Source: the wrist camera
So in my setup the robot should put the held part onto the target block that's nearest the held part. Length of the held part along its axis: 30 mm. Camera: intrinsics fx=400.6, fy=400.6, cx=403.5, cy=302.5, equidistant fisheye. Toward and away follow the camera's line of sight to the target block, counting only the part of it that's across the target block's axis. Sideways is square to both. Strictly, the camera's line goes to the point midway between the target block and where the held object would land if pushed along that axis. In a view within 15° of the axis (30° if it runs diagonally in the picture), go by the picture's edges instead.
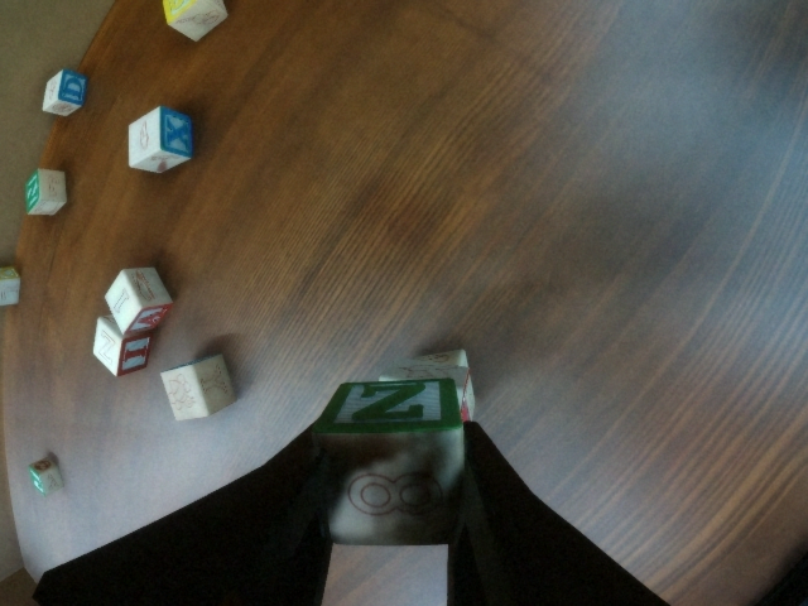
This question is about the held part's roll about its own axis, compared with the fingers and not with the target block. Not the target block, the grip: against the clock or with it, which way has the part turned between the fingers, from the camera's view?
against
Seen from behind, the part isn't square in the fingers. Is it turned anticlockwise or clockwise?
anticlockwise
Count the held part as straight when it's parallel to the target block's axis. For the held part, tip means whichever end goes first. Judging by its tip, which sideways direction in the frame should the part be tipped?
Right
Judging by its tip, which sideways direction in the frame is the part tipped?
Left
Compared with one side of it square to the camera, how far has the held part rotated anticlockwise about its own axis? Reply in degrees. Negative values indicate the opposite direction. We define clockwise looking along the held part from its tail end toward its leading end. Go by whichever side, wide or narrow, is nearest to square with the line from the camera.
12
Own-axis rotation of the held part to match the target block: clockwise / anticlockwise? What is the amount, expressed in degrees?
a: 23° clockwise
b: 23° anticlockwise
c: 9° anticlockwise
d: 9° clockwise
d
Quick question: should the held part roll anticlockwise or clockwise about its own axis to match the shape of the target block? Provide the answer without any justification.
Clockwise
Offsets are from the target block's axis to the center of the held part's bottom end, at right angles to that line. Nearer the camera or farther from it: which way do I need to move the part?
Farther from it.
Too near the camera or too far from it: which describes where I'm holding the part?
Too near the camera.
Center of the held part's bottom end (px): [400, 431]
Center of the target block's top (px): [416, 421]
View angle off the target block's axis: 25°
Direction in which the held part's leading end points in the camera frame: [0.06, -0.14, 0.99]
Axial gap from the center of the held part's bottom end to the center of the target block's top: 31.6 mm
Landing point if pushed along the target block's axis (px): [421, 394]
